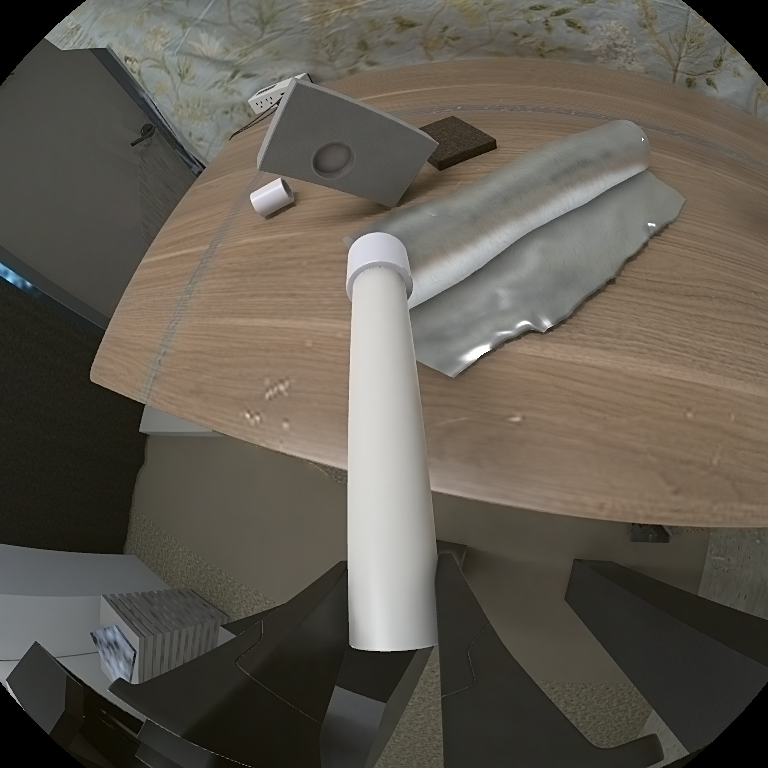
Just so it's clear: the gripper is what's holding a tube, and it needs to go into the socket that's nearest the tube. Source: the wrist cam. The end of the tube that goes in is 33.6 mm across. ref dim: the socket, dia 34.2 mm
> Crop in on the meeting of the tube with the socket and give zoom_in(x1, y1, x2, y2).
zoom_in(150, 70, 580, 500)
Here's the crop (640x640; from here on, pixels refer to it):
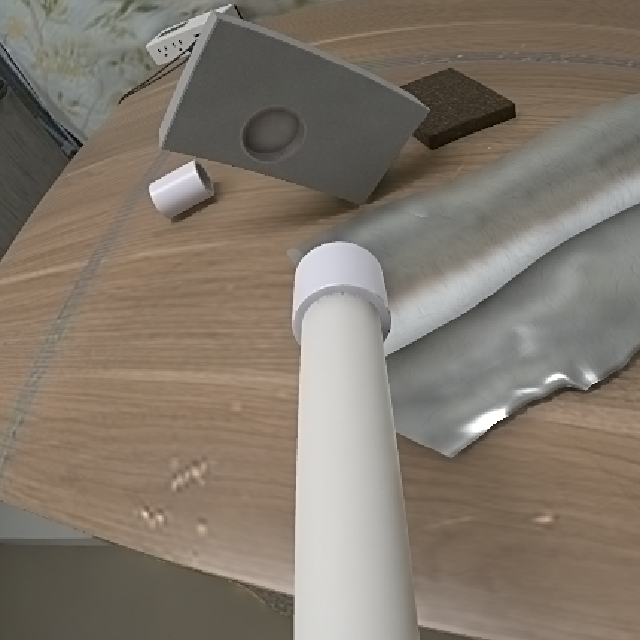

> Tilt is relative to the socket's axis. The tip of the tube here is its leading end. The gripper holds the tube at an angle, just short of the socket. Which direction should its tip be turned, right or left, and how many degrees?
Left, 11 degrees

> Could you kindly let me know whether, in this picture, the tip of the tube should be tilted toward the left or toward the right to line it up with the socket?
The tip should be tilted toward the left.
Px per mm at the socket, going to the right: 1.9
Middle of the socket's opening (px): (273, 134)

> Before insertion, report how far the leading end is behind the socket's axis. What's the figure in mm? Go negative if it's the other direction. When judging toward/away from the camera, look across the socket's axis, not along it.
8

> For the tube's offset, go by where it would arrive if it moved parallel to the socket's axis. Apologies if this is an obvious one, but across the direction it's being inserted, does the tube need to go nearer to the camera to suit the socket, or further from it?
nearer

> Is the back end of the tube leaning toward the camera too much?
Yes
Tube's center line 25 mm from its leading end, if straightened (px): (359, 323)
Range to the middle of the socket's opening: 28.9 cm
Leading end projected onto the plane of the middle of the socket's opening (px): (275, 148)
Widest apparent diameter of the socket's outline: 64 px
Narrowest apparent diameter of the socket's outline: 53 px
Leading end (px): (338, 279)
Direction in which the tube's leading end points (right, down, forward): [-0.04, -0.80, 0.60]
